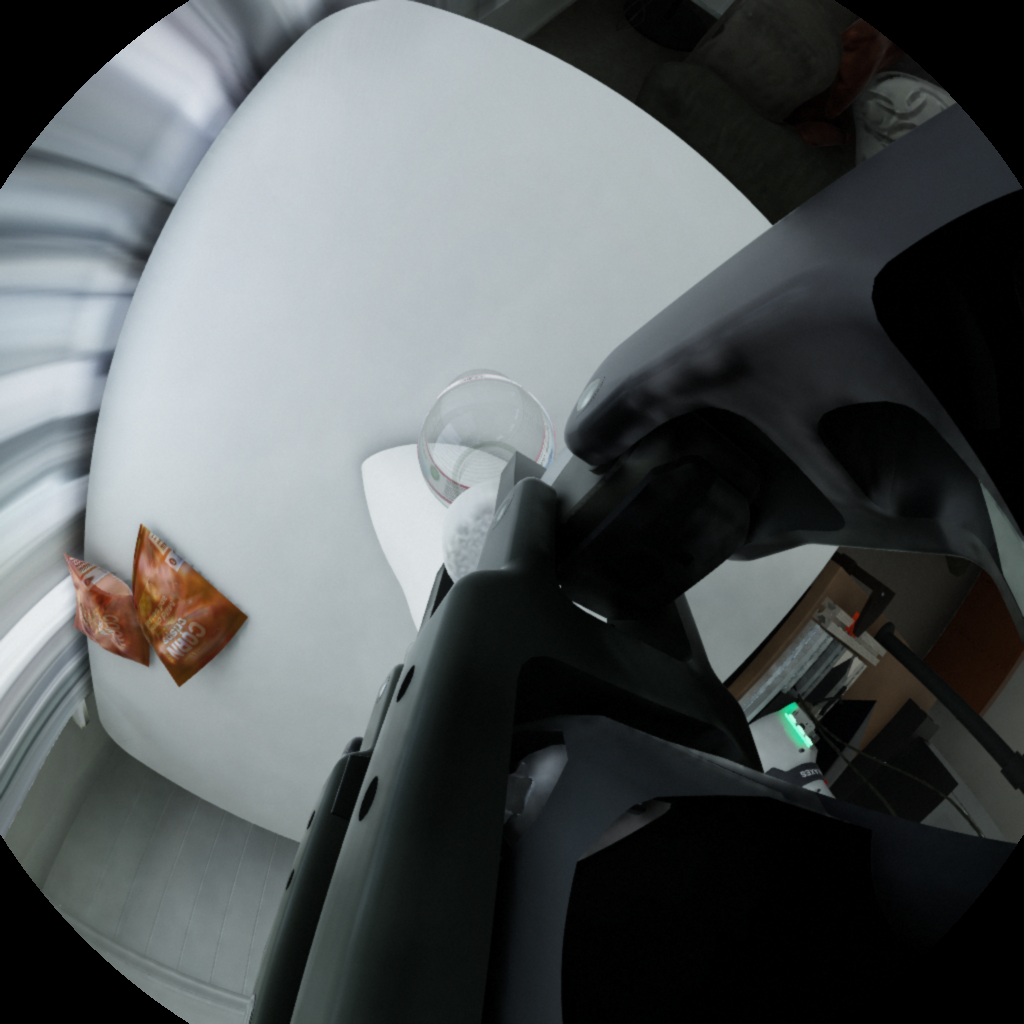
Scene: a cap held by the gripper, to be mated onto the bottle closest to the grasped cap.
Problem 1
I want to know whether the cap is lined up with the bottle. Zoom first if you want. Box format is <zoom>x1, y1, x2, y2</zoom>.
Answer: <zoom>390, 400, 630, 640</zoom>
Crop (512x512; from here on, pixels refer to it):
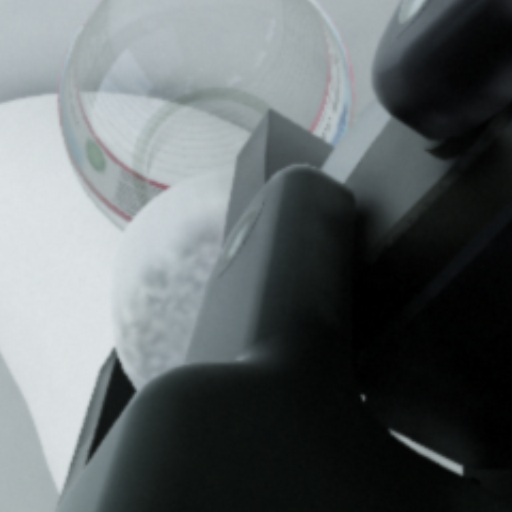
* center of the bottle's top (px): [219, 190]
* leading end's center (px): [233, 279]
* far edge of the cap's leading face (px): [246, 377]
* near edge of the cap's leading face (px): [218, 167]
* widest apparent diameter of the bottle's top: 145 px
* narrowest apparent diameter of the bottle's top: 135 px
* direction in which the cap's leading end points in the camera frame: [-0.17, -0.47, 0.87]
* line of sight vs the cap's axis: 32 degrees
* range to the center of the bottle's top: 13.7 cm

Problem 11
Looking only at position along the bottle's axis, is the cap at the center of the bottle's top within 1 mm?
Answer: no
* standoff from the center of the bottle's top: 36.9 mm
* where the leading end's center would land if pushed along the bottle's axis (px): [218, 178]

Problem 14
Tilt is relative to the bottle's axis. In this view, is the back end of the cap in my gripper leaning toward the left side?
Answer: No

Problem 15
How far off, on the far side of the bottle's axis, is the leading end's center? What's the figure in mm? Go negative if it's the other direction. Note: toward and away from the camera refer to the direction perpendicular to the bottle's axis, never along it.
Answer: -2.0

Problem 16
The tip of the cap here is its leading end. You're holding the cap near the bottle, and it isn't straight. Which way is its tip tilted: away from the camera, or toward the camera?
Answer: toward

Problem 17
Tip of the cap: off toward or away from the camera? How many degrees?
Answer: Toward, 7°
